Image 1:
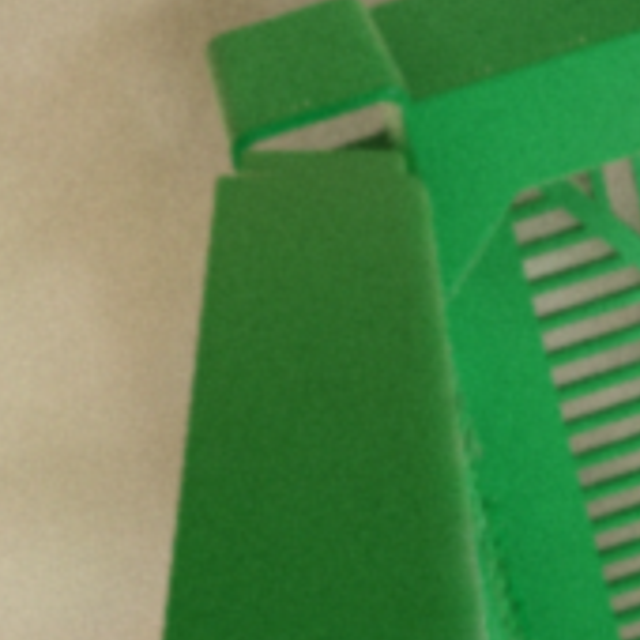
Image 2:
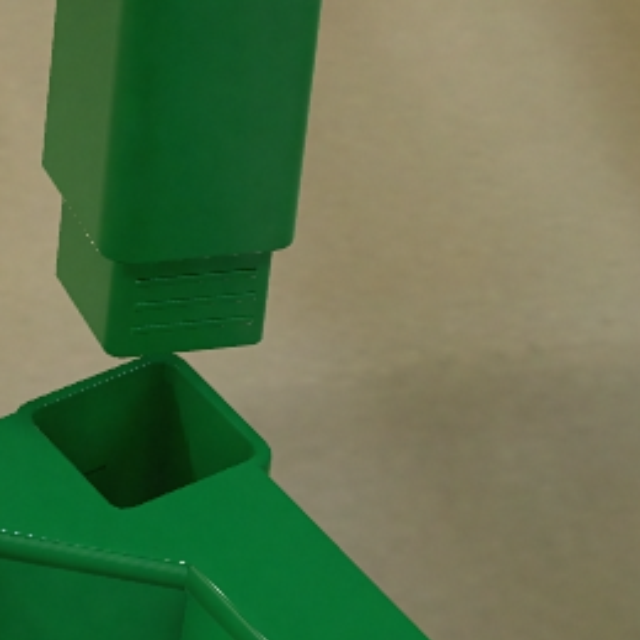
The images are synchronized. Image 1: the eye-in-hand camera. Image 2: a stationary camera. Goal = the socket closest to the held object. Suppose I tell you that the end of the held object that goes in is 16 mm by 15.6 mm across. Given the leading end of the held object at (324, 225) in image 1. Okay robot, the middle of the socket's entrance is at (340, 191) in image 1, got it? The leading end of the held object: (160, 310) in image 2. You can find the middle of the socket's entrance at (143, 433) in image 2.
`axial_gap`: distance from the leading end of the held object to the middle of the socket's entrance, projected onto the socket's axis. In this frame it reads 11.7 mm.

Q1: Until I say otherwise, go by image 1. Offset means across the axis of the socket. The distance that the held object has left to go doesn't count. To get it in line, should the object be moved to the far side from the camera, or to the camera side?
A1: To the far side from the camera, 3.2 mm.

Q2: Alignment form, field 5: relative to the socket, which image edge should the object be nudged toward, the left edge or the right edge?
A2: Right edge

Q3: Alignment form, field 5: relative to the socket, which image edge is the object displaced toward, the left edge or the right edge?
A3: Left edge

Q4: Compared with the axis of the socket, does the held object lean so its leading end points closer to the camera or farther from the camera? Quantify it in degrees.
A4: 8° farther

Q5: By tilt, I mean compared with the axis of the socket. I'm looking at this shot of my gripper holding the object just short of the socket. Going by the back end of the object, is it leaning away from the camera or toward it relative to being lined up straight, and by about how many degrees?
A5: Toward the camera, 8°

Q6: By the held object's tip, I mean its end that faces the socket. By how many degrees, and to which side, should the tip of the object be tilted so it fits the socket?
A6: 7° to the left

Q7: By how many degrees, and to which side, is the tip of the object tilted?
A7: 7° to the right

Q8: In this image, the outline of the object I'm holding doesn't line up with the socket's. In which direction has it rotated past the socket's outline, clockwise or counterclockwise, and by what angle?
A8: Clockwise, 15°.

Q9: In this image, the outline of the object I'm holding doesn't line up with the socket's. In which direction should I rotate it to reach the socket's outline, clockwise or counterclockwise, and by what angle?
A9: Counterclockwise, 15°.
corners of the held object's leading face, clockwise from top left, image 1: (240, 149), (406, 148), (405, 299), (244, 301)
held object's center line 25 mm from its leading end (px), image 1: (325, 335)
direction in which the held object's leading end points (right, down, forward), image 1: [0.00, -0.38, 0.92]
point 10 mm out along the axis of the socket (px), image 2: (148, 352)
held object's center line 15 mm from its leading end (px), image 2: (175, 170)
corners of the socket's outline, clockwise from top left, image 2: (24, 412), (166, 356), (262, 453), (119, 512)
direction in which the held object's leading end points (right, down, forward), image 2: [-0.12, 0.85, 0.52]
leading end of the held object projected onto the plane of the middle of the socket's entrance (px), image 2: (154, 404)
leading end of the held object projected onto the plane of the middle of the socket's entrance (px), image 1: (305, 173)

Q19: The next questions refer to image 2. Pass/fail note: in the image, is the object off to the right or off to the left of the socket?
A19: Off to the right

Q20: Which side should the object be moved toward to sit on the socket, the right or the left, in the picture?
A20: left
